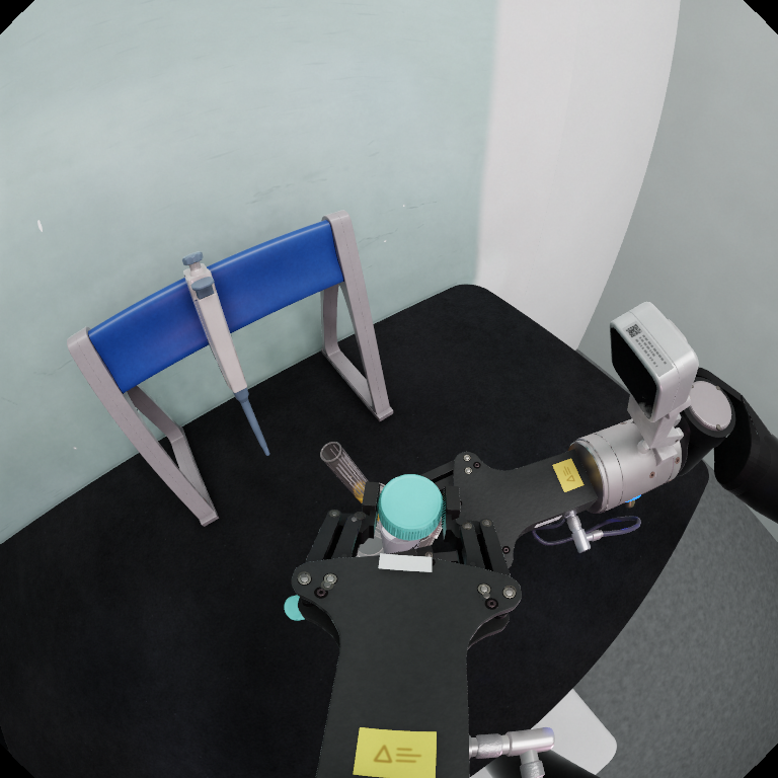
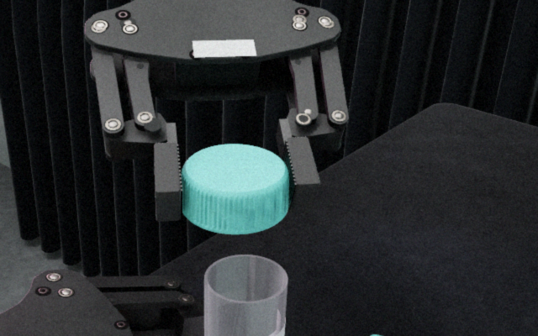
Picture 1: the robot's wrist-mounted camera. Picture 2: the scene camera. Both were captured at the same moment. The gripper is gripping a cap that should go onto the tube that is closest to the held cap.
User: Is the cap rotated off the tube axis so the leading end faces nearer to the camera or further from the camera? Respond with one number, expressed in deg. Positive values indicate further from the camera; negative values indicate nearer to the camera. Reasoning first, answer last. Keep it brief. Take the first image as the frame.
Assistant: If it were straight, the cap would be seen about 20° from end-on
It's seen about 22° from end-on
Its back end leans 22 - 20 = 2° further from the camera, so its leading end points nearer to the camera
So: -2
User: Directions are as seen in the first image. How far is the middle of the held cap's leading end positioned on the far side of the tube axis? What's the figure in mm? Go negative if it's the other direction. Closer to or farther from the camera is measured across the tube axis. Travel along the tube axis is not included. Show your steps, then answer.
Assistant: The first image: leading end at [409, 511], tube at [401, 522]
The second image: leading end at [234, 204], tube at [246, 277]
Let g be the gap along the axis, d the offset away from the first image's camera, and s the offset to the right in the first image
s ≈ 4.1 mm
In the first image it looks 6.4 mm out along the axis: 0.31 g + 0.95 d - 0.03 s = 6.4
In the second image it looks 22.8 mm out along the axis: 0.81 g - 0.57 d - 0.09 s = 22.8
Solving: g = 27.2 mm, d = -2.0 mm
So: -2.0
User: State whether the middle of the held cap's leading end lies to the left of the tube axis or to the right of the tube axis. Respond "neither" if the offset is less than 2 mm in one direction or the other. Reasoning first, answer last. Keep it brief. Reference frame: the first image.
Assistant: Leading end at [409, 511], tube at [401, 522]
Gap along the axis ≈ 27.1 mm
Pushed straight on, it lands at [408, 525]
Its miss has a component of 6.7 px to the right
Scale that way ≈ 1.64 px/mm
Offset = 6.7 / 1.64 = 4.1 mm
So: right
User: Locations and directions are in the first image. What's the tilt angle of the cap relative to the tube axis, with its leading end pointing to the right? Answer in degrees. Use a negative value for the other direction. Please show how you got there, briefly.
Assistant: Leading end at [409, 511]
10 mm back along its center line: [410, 503]
If it were straight, that would be at [410, 504]
The difference has a component of 0.1 px to the right
At about 1.93 px/mm, that's 0.1 / 1.93 = 0.1 mm
Its back end leans asin(0.1 / 10) = 1° that way, so its leading end points to the left
So: -1
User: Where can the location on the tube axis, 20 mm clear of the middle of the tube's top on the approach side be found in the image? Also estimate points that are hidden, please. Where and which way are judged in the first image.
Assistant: [402, 511]
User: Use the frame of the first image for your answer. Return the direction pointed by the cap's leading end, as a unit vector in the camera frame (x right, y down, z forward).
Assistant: [0.00, 0.66, 0.75]
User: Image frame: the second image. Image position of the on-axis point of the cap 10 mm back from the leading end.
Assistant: [235, 177]
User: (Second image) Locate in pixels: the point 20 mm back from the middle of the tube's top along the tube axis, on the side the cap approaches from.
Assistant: [247, 226]
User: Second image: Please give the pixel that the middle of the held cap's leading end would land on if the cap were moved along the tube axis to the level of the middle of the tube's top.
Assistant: [233, 274]
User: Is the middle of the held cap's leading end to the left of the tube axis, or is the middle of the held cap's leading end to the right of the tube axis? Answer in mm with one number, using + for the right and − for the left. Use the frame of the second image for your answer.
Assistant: -4.3
